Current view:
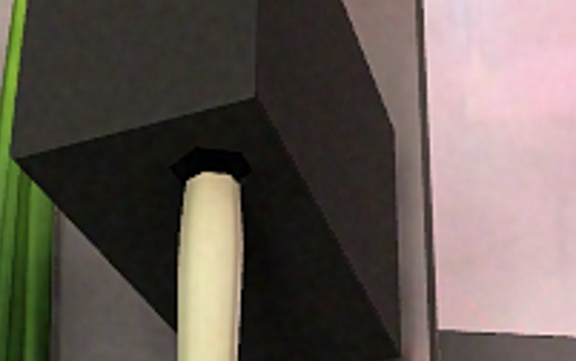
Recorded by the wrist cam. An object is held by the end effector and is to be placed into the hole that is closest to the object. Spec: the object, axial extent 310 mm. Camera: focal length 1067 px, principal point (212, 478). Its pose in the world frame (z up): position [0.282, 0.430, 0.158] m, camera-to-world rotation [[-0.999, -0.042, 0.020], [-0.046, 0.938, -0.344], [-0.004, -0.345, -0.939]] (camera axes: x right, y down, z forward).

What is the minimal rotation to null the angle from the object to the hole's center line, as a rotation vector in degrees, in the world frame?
[11, 0, 0]
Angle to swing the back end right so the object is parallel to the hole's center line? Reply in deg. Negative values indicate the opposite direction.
-0.5
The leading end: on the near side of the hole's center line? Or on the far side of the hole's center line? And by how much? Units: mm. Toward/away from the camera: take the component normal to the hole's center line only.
0 mm
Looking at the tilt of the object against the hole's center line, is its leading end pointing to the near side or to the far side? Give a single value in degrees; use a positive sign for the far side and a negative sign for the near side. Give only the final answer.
-10.5
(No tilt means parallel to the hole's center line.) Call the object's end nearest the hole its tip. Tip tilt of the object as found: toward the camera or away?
As found, the tip is tilted 10.5° toward the camera.
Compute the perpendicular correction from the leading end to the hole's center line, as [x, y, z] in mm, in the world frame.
[0.0, 0.0, -0.1]
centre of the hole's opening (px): (212, 171)
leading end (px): (213, 173)
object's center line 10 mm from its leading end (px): (210, 257)
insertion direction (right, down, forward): [0.03, -0.94, 0.34]
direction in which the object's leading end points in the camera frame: [0.03, -0.99, 0.17]
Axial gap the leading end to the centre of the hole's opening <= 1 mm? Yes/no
yes
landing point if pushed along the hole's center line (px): (213, 171)
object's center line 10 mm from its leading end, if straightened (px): (210, 250)
